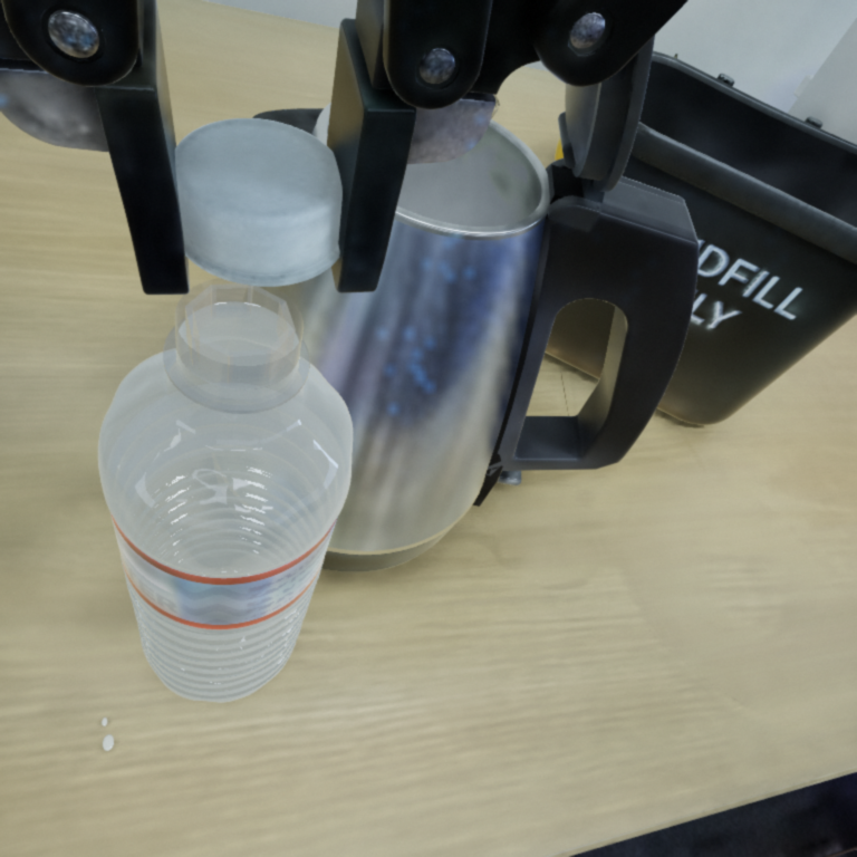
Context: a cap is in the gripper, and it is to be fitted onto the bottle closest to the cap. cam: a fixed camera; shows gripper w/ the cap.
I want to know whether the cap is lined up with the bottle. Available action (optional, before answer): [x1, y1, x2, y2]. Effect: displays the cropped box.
[130, 140, 450, 460]
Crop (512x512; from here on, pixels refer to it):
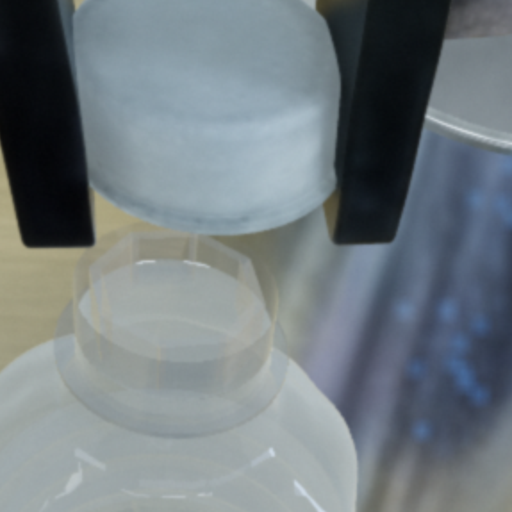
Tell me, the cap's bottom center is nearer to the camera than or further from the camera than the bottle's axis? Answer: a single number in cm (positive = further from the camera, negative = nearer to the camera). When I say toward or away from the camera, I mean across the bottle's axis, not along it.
-0.3
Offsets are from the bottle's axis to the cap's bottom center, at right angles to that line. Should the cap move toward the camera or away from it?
away
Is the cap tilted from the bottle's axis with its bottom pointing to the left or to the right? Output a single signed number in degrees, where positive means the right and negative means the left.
4.6
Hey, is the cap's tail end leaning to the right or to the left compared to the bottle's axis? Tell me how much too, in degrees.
4.6 degrees left
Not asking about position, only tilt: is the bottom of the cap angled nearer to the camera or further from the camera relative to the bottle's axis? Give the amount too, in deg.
2.6 degrees further
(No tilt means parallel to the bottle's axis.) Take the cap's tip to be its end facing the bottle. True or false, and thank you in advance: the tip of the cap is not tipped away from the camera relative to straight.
False
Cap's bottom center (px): (211, 140)
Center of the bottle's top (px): (178, 285)
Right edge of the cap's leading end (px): (347, 152)
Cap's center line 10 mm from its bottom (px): (209, 58)
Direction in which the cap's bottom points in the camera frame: [-0.20, 0.55, 0.81]
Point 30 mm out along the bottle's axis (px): (190, 79)
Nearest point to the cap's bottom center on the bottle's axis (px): (188, 118)
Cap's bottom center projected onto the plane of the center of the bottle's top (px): (198, 305)
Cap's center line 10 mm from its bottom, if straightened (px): (218, 56)
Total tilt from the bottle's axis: 5.3 degrees
